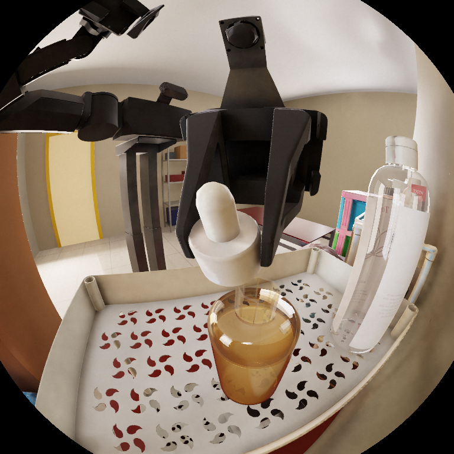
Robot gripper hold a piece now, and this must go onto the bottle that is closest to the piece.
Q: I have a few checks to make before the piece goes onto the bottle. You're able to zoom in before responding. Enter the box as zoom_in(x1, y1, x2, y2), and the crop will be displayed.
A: zoom_in(140, 150, 320, 330)
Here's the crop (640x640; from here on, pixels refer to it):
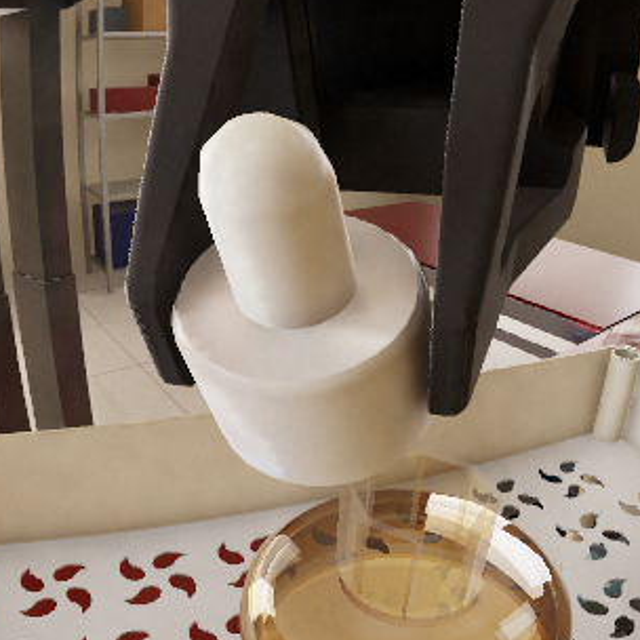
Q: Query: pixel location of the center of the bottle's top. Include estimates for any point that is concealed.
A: (420, 491)
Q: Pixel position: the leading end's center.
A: (325, 388)
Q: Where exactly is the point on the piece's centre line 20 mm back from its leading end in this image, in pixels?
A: (305, 248)
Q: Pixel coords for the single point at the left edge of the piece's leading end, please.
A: (217, 383)
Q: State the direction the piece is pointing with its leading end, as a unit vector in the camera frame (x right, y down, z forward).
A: [0.10, 0.74, 0.67]
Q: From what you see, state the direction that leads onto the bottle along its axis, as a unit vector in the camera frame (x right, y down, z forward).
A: [-0.02, 0.95, 0.31]
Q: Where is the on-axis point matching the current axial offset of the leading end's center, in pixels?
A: (434, 383)
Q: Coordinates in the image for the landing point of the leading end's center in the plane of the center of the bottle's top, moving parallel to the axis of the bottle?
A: (321, 499)
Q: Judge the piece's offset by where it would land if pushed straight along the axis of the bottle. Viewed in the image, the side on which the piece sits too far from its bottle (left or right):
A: Left
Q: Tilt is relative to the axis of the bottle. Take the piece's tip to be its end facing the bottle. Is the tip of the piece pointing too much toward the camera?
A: No
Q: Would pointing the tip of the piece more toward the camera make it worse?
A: No
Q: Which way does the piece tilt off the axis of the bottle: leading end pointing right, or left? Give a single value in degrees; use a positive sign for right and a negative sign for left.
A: 4
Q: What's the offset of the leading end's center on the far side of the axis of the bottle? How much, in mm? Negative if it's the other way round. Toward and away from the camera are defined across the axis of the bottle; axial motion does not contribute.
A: -3.1
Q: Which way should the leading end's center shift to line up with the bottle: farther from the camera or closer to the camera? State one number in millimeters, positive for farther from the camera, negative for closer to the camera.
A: 3.1
